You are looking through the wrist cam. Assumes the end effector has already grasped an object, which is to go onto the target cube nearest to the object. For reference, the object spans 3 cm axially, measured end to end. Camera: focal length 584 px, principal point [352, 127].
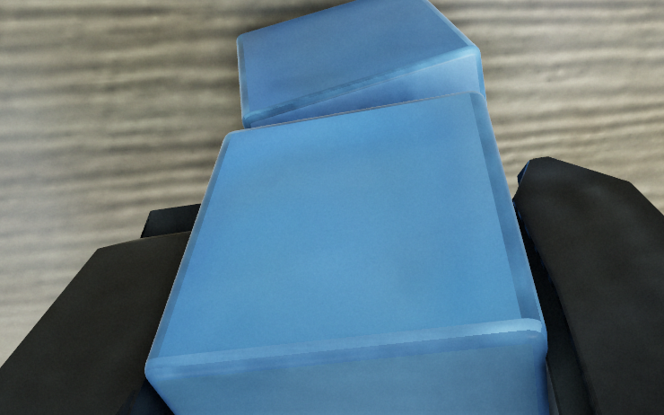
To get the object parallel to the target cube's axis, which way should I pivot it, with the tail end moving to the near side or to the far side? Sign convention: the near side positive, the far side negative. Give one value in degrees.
3
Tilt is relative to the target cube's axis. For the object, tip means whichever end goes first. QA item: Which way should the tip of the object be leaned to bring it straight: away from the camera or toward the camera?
The tip should be leaned 3° away from the camera.
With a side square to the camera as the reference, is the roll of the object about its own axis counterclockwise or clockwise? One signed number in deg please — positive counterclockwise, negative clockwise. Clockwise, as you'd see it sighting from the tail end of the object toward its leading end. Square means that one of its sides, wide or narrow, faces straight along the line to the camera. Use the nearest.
12
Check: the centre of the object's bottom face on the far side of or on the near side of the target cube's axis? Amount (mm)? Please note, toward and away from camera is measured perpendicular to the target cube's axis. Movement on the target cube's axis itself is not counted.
1.4 mm to the near side
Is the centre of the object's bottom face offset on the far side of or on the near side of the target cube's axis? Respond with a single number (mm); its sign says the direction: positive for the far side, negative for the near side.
-1.4
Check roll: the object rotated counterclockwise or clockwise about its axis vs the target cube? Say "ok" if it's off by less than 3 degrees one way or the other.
ok
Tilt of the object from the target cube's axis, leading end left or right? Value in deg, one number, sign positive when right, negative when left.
15
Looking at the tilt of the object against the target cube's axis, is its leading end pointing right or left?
Right
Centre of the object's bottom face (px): [374, 201]
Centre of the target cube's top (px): [387, 181]
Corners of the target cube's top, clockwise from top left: [238, 118], [482, 43], [507, 232], [309, 297]
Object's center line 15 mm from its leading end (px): [373, 302]
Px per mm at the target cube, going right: 7.6
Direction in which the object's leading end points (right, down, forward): [0.03, -0.59, 0.80]
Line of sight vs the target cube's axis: 37 degrees
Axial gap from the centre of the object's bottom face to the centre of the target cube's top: 4.4 mm
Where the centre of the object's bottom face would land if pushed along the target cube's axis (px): [366, 181]
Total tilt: 15 degrees
